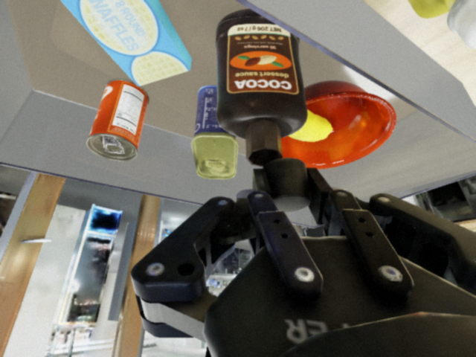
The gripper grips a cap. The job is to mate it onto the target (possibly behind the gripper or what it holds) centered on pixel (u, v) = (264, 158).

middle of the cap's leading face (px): x=283, y=169
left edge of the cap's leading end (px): x=261, y=171
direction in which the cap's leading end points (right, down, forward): [-0.01, -0.89, 0.46]
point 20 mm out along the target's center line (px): x=265, y=183
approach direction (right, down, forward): [0.00, -0.89, 0.46]
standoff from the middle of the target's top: 7.8 mm
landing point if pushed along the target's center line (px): x=282, y=159
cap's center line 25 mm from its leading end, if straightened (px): x=286, y=203
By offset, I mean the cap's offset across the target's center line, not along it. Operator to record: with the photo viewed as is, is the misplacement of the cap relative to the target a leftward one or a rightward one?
Rightward
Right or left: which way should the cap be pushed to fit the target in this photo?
It should be pushed to the left.
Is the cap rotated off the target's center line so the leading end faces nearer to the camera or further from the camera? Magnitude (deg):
further, 0.1 deg
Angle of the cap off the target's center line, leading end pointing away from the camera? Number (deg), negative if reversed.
+0.1
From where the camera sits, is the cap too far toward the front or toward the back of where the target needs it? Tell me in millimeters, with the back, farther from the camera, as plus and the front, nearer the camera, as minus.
+4.1 mm
